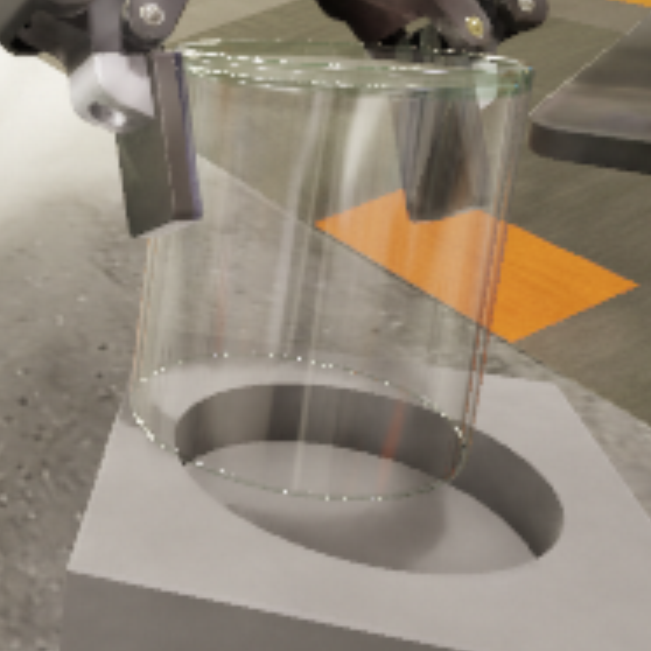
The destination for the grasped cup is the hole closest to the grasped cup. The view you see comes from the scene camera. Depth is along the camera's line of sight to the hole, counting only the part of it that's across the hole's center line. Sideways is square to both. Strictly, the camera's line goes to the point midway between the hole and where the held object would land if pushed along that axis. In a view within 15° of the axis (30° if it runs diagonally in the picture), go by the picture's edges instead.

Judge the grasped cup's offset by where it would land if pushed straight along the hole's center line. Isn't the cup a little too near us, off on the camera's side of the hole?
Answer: No
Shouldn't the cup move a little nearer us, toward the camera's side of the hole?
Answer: Yes
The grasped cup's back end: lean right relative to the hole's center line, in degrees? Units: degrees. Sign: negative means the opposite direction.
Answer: -1
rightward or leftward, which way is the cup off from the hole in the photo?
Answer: leftward
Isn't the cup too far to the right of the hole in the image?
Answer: No
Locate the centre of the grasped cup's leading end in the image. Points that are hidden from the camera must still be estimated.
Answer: [290, 419]
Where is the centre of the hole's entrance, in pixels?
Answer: [357, 461]
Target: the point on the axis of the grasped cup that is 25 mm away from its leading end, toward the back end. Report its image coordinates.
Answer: [304, 326]
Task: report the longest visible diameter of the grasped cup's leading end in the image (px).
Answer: 342
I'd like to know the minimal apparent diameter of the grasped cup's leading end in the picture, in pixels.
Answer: 137
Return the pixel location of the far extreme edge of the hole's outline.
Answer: [365, 391]
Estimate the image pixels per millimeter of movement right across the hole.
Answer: 4.6
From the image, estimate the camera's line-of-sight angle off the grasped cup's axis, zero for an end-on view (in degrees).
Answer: 65
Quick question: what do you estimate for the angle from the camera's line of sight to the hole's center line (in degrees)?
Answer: 63
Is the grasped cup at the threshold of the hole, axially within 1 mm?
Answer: Yes
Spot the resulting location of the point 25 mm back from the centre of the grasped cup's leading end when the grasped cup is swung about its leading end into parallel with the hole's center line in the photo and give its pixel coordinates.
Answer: [306, 327]
